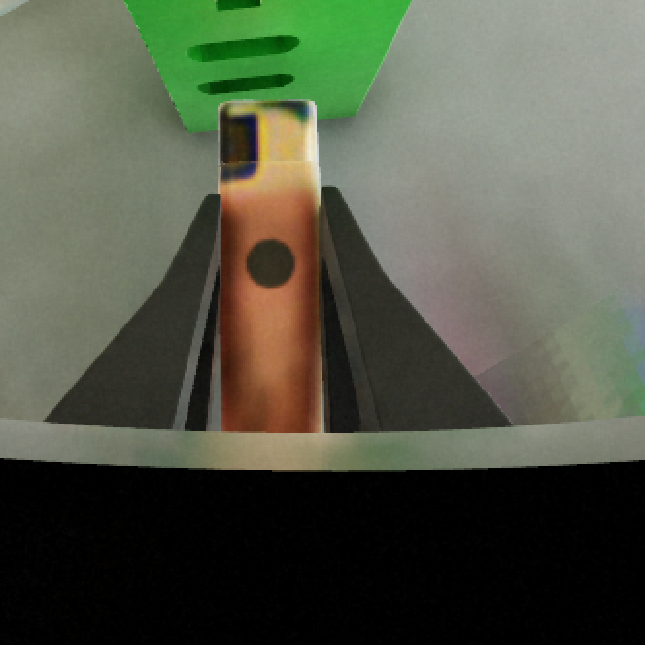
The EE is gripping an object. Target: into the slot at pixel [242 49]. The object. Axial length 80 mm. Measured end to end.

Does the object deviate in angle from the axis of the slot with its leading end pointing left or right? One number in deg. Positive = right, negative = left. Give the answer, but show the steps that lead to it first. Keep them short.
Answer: Leading end at (266, 103)
50 mm back along its center line: (271, 324)
If it were straight, that would be at (290, 323)
The difference has a component of 19.0 px left
At about 4.51 px/mm, that's 19.0 / 4.51 = 4.2 mm
Its tail end leans asin(4.2 / 50) = 5° that way, so its leading end points right
Answer: 5
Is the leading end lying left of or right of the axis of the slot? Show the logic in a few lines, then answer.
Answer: Leading end at (266, 103), slot at (242, 49)
Gap along the axis ≈ 9.4 mm
Pushed straight in, it lands at (262, 65)
Its miss has a component of 17.3 px right
Scale that way ≈ 4.46 px/mm
Offset = 17.3 / 4.46 = 3.9 mm
Answer: right
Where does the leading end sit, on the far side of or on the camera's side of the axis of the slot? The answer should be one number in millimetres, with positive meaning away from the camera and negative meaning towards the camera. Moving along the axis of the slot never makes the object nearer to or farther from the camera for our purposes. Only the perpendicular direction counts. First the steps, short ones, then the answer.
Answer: Leading end at (266, 103), slot at (242, 49)
Gap along the axis ≈ 9.4 mm
Pushed straight in, it lands at (262, 65)
Its miss has a component of 18.2 px away from the camera
Scale that way ≈ 1.48 px/mm
Offset = 18.2 / 1.48 = 12.3 mm
Answer: 12.3
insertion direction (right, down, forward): [-0.09, -0.99, 0.14]
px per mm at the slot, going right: 4.6
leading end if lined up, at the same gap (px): (247, 90)
